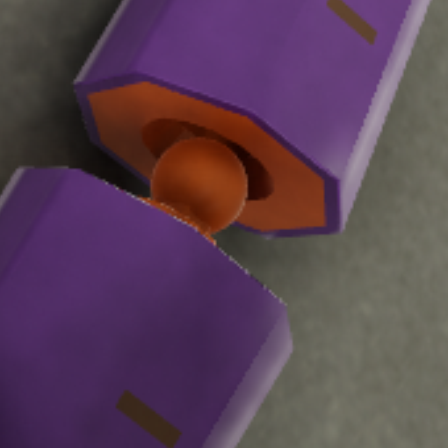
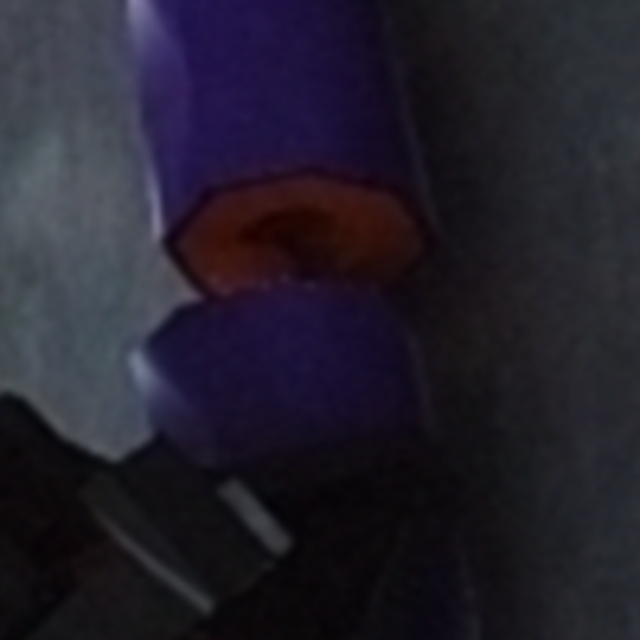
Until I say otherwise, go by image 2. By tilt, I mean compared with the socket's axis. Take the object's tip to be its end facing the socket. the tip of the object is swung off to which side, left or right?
left

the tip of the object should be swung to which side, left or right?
right

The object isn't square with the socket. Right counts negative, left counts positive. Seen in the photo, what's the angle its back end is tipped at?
-3°

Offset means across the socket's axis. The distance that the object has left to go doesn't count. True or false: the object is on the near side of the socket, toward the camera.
True

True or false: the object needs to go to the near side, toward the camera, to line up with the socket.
False

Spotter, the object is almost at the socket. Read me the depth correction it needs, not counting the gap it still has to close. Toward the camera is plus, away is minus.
-1.2 mm

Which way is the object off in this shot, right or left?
It's off to the left.

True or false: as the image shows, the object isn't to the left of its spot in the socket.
False

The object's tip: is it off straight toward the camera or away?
Toward, by 5°.

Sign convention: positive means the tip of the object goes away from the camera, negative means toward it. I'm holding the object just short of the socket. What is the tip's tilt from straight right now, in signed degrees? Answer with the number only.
-5
